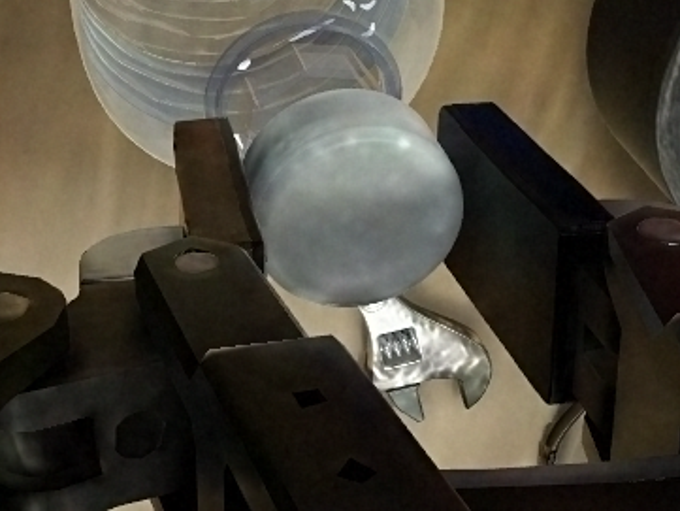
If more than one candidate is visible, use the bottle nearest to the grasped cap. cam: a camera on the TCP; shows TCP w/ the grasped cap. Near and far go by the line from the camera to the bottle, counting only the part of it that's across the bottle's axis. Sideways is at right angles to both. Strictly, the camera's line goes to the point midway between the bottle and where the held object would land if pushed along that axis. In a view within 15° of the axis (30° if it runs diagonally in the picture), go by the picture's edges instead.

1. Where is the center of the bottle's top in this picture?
(319, 133)
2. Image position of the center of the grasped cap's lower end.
(338, 178)
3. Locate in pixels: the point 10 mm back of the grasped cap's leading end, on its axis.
(356, 224)
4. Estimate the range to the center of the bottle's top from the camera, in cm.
18.3 cm
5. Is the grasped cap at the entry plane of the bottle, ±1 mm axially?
no
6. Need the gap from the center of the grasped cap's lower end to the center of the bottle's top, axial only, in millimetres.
16.0 mm
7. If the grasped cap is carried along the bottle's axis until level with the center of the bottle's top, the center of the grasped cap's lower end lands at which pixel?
(311, 119)
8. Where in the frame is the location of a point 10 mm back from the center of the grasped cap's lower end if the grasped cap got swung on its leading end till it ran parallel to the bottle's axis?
(358, 221)
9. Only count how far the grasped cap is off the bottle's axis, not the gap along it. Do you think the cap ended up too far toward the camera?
Yes
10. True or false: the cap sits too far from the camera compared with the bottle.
False
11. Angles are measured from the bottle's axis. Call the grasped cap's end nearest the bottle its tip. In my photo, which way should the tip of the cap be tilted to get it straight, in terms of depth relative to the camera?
Away from the camera
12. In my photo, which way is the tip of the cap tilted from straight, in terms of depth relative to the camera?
Toward the camera
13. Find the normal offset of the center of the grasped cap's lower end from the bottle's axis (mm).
2.7 mm
